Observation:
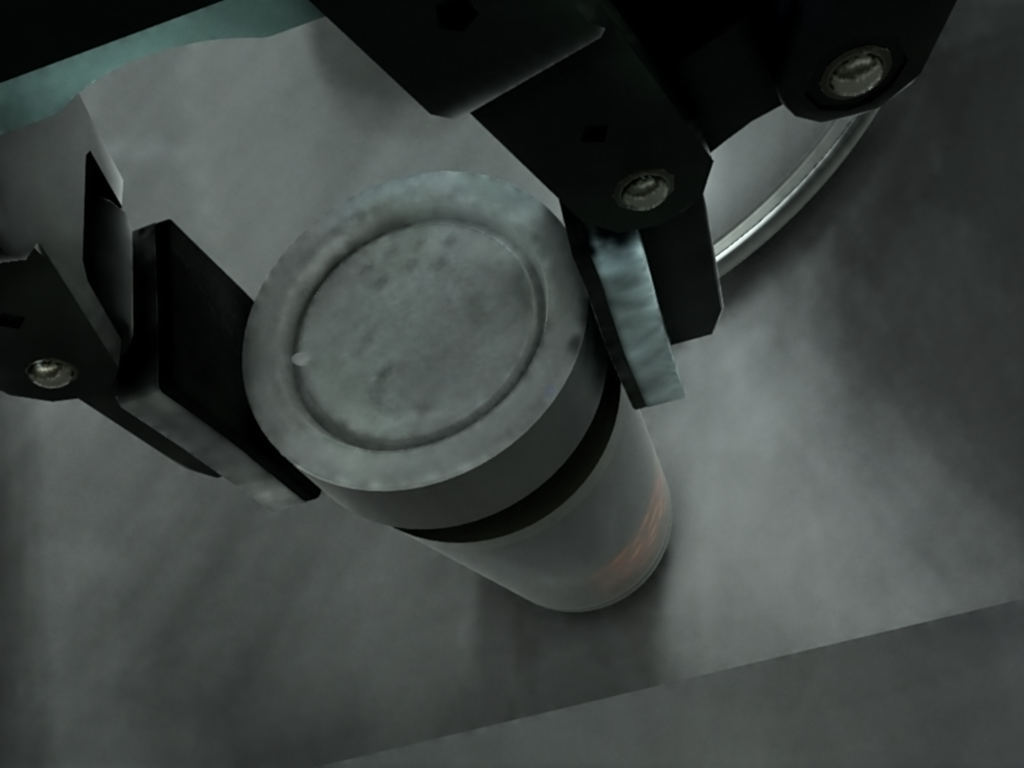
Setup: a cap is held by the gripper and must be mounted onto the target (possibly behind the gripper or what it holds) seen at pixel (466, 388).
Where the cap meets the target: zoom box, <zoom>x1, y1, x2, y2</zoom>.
<zoom>130, 90, 740, 700</zoom>
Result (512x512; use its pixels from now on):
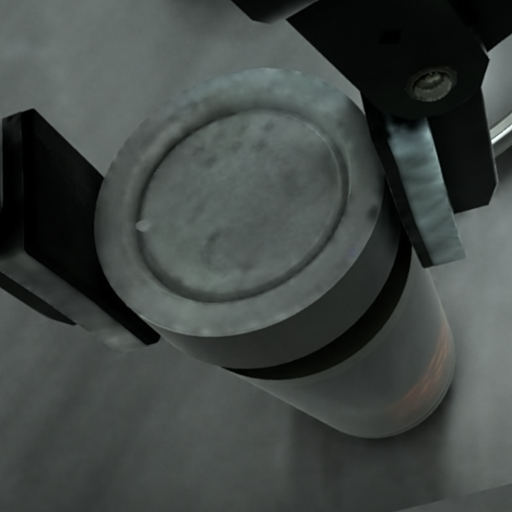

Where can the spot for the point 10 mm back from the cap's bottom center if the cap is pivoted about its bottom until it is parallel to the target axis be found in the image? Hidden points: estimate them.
[240, 212]

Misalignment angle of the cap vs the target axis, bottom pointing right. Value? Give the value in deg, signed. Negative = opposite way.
2

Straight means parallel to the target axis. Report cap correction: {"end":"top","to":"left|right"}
{"end":"top","to":"right"}

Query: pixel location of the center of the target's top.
[282, 250]

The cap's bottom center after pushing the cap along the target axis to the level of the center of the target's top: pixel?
[280, 253]

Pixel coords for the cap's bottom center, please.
[262, 235]

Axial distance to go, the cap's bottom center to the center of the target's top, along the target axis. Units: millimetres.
9.2 mm

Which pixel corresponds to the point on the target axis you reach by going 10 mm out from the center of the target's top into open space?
[263, 229]

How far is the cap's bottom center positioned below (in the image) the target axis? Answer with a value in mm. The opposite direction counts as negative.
0.6

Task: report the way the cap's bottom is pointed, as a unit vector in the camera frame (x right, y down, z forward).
[0.26, 0.45, 0.86]

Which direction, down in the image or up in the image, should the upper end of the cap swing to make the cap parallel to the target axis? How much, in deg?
Down, 9°

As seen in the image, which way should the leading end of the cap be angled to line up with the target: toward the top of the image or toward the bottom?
top
